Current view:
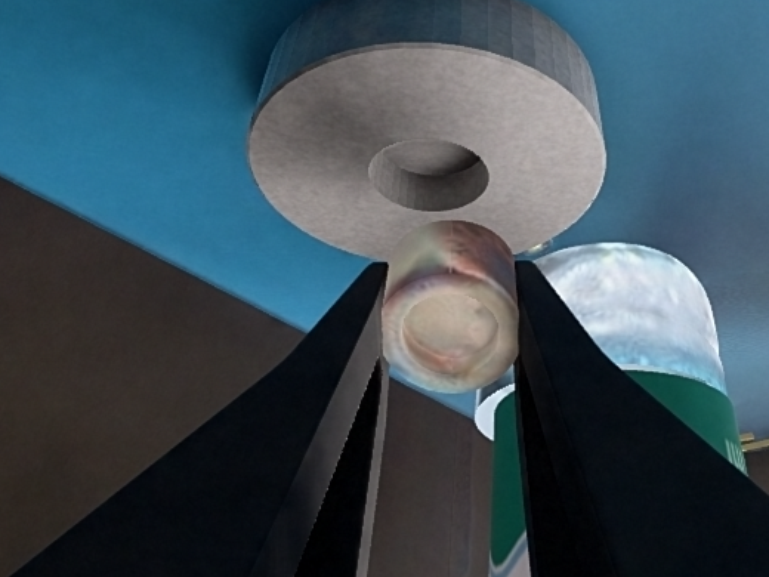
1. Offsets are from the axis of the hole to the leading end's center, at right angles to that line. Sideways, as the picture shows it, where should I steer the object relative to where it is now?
Further left
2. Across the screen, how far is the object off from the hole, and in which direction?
5.1 mm to the right
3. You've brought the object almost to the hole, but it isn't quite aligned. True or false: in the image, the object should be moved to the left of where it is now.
True
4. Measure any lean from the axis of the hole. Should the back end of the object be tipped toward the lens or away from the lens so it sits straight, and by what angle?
Away from the lens, 23°
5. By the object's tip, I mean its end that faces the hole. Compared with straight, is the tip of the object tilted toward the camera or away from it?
The tip is tilted 23° away from the camera.
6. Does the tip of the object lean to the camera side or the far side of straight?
It leans to the far side, by 23°.
